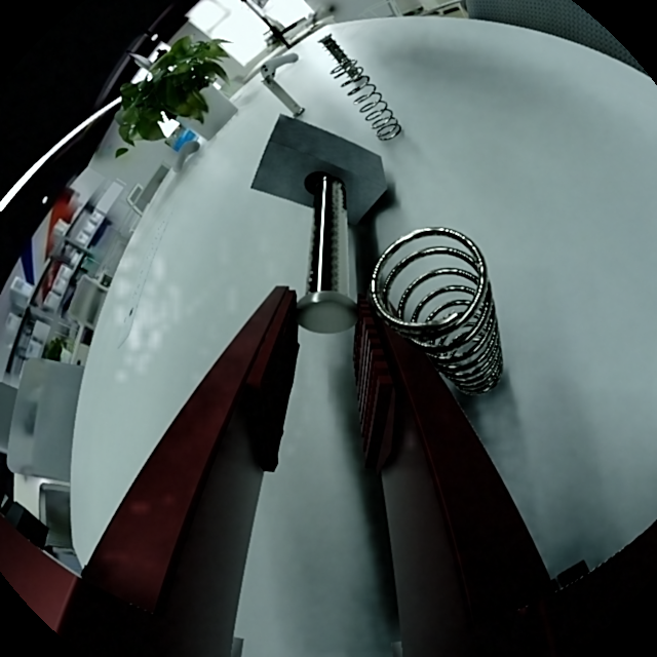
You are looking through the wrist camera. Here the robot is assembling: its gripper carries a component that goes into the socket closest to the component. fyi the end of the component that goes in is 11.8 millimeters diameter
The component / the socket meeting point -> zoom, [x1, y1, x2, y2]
[220, 160, 370, 310]
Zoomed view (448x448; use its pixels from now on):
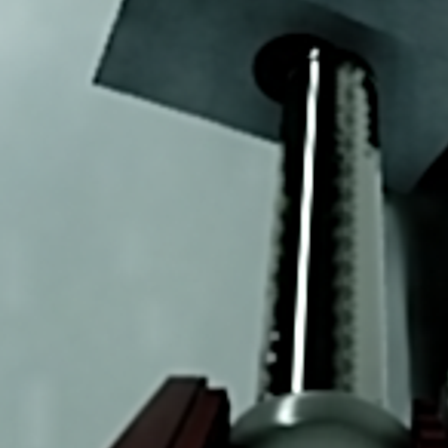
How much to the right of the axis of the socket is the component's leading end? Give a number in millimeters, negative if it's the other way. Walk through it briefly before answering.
Leading end at (330, 83), socket at (299, 71)
Gap along the axis ≈ 2.5 mm
Pushed straight in, it lands at (331, 72)
Its miss has a component of 31.9 px to the right
Scale that way ≈ 7.6 px/mm
Offset = 31.9 / 7.6 = 4.2 mm
Answer: +4.2
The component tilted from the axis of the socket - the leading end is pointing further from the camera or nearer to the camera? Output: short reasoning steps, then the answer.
Leading end at (330, 83)
50 mm back along its center line: (321, 387)
If it were straight, that would be at (314, 411)
The difference has a component of 22.7 px nearer to the camera
At about 5.59 px/mm, that's 22.7 / 5.59 = 4.1 mm
Its tail end leans asin(4.1 / 50) = 5° that way, so its leading end points further from the camera
Answer: further
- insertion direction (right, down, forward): [0.03, -0.91, 0.41]
